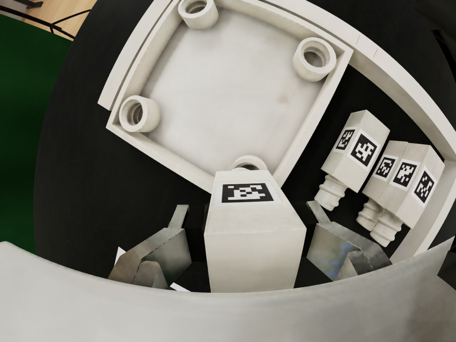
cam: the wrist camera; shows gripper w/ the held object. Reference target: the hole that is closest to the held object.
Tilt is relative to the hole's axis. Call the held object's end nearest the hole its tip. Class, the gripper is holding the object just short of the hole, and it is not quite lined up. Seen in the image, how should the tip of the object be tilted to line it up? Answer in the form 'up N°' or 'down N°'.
down 6.3°
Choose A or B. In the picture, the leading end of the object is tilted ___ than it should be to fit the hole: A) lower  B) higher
B
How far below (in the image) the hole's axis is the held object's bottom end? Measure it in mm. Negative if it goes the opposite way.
0.3
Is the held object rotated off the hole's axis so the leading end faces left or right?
Left
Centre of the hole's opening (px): x=246, y=178
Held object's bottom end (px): x=239, y=180
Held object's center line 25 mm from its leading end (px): x=242, y=194
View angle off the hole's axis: 12.4 degrees
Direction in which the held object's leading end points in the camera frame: [0.00, -0.28, 0.96]
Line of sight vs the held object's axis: 19.5 degrees
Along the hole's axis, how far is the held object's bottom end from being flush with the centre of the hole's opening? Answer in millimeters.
Unclear from nearly end-on: about 2 to 18 mm. A side view would settle it.
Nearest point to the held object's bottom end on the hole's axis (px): x=246, y=180
